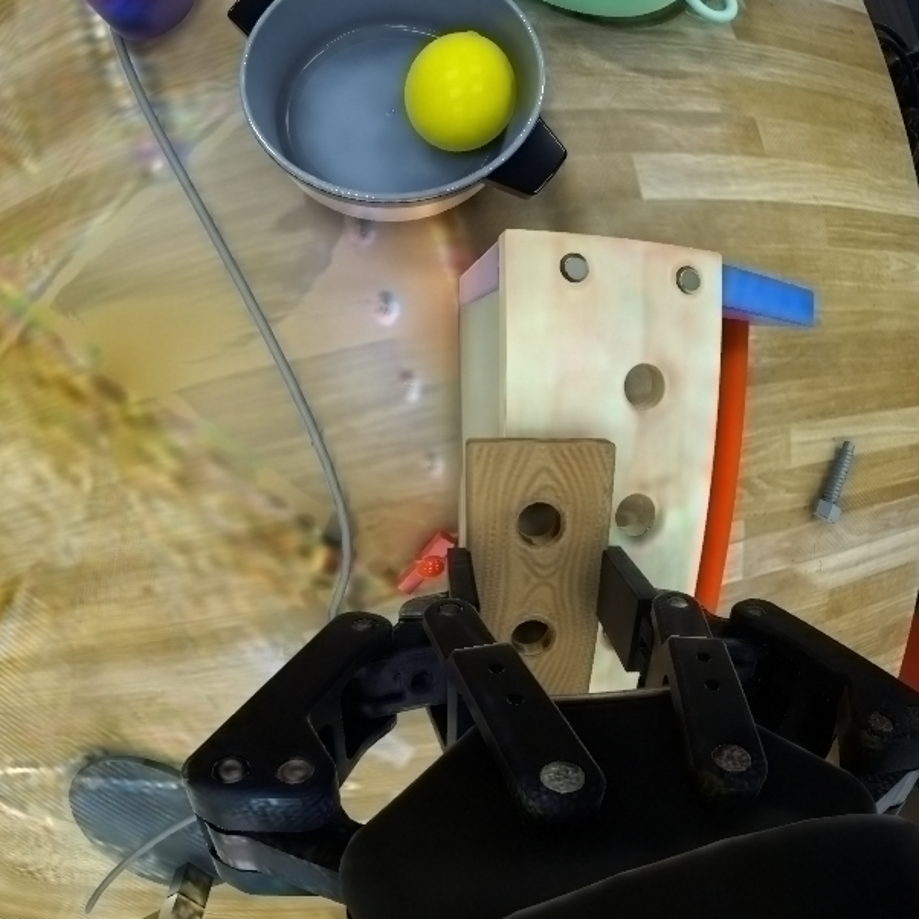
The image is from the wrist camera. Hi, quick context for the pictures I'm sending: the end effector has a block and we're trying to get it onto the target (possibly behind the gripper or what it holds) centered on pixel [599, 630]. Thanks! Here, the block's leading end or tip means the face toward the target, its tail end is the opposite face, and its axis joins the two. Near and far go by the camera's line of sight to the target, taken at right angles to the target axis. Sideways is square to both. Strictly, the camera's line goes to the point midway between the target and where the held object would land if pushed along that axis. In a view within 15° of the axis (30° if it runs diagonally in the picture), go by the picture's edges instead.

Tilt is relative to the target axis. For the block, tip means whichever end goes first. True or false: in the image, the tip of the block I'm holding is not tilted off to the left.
True

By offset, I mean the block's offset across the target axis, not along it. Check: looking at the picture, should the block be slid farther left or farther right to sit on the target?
Farther right

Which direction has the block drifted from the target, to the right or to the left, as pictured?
It has drifted to the left.

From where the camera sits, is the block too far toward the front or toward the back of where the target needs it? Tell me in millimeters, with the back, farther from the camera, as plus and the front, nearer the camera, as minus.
-32.8 mm
